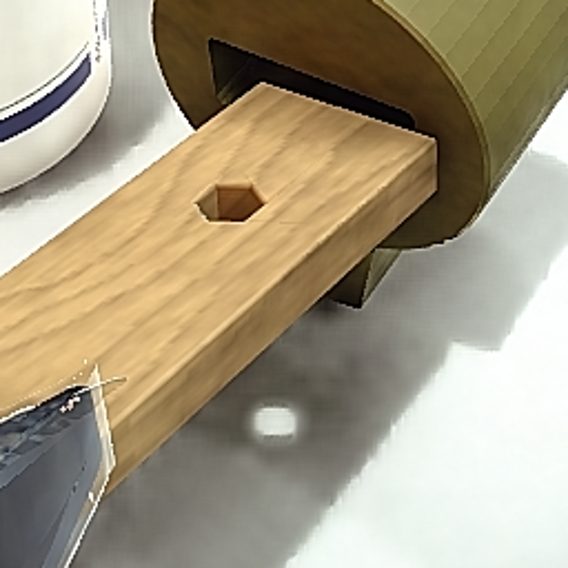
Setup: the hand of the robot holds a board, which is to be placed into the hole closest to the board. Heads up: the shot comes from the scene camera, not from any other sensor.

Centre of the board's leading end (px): (347, 133)
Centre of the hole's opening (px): (310, 107)
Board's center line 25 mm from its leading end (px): (225, 234)
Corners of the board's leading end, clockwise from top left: (260, 78), (439, 136), (438, 192), (263, 131)
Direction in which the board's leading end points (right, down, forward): [0.63, -0.45, 0.63]
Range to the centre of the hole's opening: 20.8 cm
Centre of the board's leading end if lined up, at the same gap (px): (303, 114)
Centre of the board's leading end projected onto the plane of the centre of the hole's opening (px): (353, 126)

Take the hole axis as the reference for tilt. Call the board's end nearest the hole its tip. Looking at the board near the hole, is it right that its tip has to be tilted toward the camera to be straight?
Yes

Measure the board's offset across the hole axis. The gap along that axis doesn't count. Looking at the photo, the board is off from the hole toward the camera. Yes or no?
Yes

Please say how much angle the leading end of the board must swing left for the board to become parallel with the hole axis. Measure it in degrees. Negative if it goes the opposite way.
+9

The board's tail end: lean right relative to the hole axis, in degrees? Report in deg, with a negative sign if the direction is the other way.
-9

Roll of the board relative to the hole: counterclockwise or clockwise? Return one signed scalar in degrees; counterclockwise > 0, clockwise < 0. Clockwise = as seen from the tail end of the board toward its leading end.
+6

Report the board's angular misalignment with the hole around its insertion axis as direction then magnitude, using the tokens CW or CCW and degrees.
CCW 6
